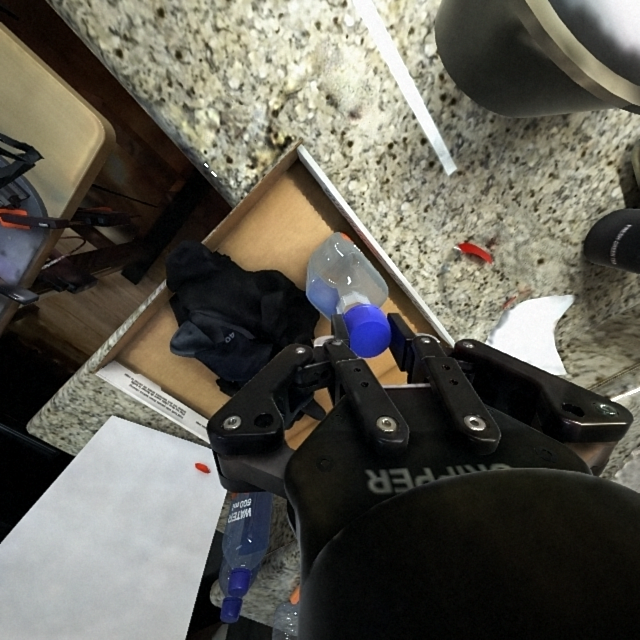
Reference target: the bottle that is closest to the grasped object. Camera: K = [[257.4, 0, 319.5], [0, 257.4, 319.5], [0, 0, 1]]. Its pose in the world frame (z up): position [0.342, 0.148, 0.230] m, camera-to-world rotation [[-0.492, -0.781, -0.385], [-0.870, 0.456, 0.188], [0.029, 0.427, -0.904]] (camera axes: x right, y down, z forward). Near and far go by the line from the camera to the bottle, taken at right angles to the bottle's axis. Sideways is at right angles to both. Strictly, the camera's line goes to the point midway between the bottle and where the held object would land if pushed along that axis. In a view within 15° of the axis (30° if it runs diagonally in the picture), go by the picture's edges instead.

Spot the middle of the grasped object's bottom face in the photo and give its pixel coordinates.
(363, 325)
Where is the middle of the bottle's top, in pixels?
(356, 316)
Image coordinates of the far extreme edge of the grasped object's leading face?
(370, 343)
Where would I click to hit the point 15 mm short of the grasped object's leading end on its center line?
(367, 335)
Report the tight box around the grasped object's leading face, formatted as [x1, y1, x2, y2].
[339, 303, 386, 345]
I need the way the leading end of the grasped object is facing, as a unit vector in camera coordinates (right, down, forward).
[-0.04, -0.40, 0.91]
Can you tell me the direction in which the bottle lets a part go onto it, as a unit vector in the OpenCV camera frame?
[-0.03, -0.43, 0.90]
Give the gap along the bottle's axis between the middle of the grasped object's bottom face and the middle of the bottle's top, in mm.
10.6
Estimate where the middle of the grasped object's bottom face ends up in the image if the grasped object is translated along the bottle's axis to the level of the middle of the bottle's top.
(360, 318)
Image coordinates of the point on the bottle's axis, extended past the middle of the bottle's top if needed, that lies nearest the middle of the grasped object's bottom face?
(359, 323)
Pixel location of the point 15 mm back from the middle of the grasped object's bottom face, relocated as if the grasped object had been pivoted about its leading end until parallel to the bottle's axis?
(367, 335)
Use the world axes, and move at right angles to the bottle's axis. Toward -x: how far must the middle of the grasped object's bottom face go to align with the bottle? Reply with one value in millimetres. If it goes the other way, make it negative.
-2.7
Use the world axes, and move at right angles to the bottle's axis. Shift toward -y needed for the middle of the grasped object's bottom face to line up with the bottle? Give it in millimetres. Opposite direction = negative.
-1.6
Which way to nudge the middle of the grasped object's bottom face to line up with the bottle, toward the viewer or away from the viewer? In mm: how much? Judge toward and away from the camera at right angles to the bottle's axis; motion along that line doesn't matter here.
2.5 mm toward
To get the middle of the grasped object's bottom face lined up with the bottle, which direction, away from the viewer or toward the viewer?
Toward
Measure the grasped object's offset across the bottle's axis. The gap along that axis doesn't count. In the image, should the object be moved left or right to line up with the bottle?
Left
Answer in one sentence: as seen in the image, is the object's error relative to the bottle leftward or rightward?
Its error is rightward.
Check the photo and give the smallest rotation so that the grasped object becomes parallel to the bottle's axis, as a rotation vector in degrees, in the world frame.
[-1, -1, 0]
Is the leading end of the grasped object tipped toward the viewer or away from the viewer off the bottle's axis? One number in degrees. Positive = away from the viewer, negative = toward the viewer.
1
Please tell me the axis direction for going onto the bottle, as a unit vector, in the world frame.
[0.00, 0.00, -1.00]
